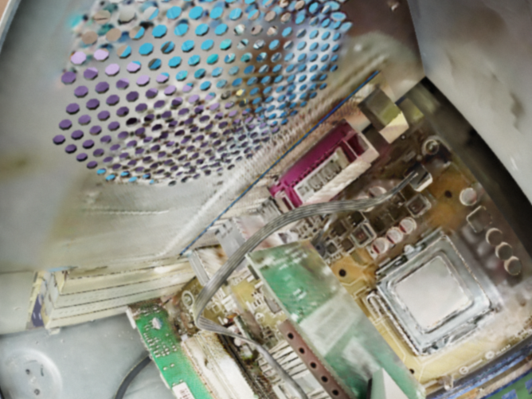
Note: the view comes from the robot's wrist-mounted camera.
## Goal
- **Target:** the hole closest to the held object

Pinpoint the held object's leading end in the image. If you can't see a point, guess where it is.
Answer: (274, 250)

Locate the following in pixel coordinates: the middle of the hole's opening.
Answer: (165, 133)

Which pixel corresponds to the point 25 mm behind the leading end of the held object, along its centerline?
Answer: (311, 302)

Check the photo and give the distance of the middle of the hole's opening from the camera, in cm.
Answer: 13.4 cm

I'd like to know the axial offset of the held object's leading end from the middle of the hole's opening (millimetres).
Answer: 63

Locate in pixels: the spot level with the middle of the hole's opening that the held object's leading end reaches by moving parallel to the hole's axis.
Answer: (207, 136)

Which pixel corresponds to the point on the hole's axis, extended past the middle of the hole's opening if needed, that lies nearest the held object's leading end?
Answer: (232, 265)

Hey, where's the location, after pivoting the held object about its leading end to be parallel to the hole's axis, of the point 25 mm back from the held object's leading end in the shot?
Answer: (309, 304)

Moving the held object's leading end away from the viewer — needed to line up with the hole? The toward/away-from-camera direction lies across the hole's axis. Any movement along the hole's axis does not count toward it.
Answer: No

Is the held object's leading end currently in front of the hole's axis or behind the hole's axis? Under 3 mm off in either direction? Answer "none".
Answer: Behind

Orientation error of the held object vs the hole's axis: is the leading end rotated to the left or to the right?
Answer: Left

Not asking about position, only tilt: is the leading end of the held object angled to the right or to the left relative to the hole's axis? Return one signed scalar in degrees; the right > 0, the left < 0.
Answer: -3
